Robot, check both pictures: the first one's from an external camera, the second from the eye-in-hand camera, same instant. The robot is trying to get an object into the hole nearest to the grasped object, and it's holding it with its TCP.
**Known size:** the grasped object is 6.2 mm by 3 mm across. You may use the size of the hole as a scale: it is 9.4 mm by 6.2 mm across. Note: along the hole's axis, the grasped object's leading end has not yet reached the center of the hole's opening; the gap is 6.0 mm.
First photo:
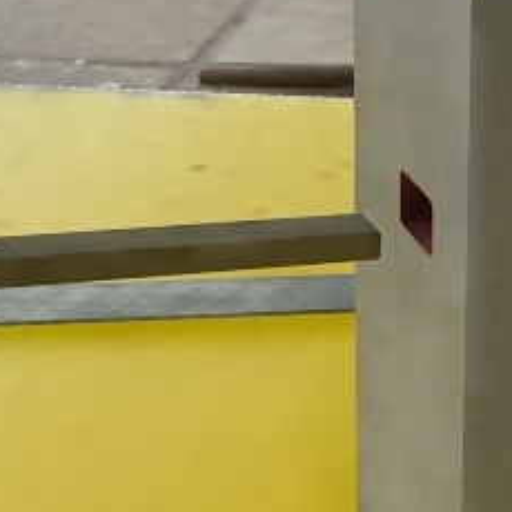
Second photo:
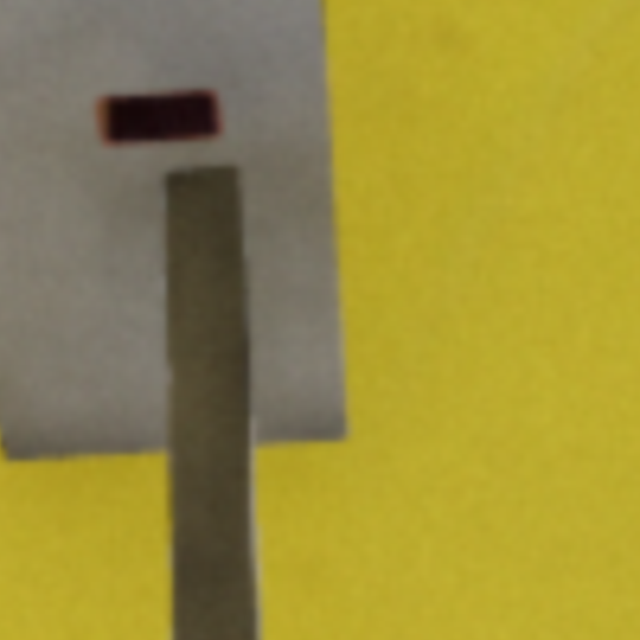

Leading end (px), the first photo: (372, 235)
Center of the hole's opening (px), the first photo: (415, 212)
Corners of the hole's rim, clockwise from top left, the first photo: (400, 168), (432, 202), (431, 258), (400, 221)
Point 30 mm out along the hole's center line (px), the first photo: (128, 254)
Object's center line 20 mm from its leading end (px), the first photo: (176, 249)
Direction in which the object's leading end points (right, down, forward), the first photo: [0.94, -0.02, 0.34]
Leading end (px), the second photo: (203, 176)
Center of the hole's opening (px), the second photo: (158, 117)
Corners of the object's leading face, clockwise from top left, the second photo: (162, 168), (239, 160), (243, 184), (168, 192)
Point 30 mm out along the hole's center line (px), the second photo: (167, 437)
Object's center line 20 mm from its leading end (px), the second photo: (209, 378)
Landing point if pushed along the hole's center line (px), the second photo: (201, 116)
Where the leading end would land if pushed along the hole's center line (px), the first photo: (427, 227)
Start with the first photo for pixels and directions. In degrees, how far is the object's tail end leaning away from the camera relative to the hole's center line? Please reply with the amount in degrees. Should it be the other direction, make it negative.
-2
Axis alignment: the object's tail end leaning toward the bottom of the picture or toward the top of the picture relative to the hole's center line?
Up
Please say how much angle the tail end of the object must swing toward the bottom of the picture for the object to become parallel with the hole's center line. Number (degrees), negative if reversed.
4
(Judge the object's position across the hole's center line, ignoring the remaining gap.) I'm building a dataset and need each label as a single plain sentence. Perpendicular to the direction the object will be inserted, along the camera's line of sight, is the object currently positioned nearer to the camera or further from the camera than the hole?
It is positioned nearer to the camera.
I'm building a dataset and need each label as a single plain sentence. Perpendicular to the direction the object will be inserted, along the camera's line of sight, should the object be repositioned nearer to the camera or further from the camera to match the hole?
It should be repositioned further from the camera.
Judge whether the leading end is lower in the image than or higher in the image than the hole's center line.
Lower
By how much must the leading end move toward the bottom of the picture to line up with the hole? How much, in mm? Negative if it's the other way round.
-1.7
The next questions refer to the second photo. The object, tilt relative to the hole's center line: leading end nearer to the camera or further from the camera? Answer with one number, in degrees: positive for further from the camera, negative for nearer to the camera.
5
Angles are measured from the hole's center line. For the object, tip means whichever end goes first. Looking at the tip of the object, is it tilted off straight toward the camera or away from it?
Away
